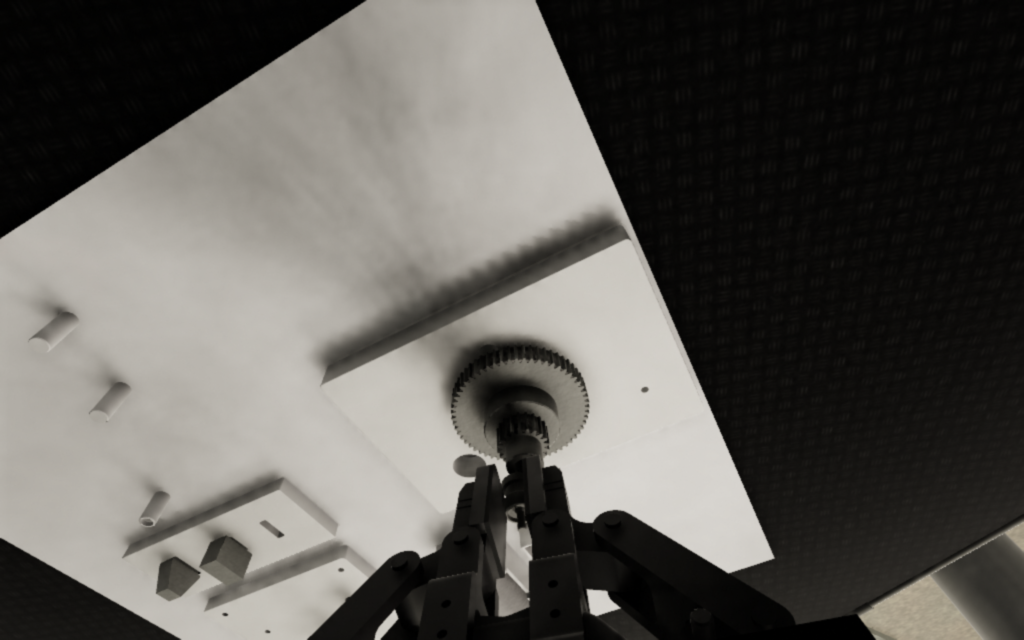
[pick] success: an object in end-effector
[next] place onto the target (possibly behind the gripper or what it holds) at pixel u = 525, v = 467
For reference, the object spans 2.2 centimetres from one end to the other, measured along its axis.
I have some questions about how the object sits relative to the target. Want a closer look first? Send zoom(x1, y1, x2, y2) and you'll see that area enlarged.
zoom(450, 430, 590, 570)
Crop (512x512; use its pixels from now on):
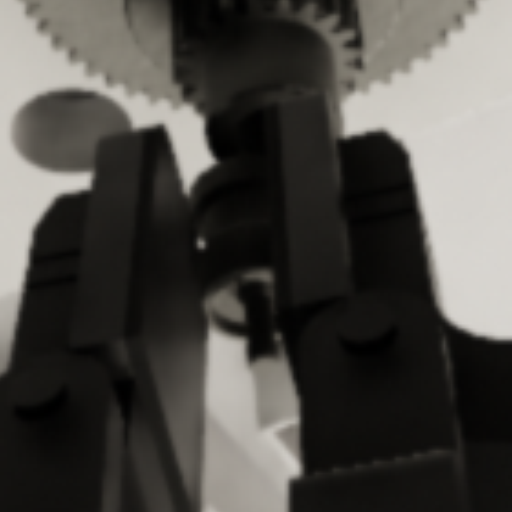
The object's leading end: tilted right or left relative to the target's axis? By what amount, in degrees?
0°
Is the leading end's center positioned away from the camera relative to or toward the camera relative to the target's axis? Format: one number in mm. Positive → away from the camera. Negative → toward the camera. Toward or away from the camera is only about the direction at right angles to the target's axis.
+6
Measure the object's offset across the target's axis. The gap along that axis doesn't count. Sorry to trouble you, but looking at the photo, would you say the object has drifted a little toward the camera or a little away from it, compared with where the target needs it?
away
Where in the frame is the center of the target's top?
[275, 136]
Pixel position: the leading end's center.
[248, 193]
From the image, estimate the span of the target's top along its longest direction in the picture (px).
139
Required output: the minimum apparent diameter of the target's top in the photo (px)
96
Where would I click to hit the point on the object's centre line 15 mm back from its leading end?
[259, 310]
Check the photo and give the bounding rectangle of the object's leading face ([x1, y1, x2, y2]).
[187, 152, 310, 233]
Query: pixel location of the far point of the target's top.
[279, 183]
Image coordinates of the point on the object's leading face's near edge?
[245, 152]
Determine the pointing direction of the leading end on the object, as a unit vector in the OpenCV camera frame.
[-0.06, -0.57, 0.82]
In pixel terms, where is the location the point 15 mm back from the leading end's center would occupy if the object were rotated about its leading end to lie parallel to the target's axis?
[257, 308]
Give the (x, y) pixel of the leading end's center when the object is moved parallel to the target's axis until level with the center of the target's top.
[247, 174]
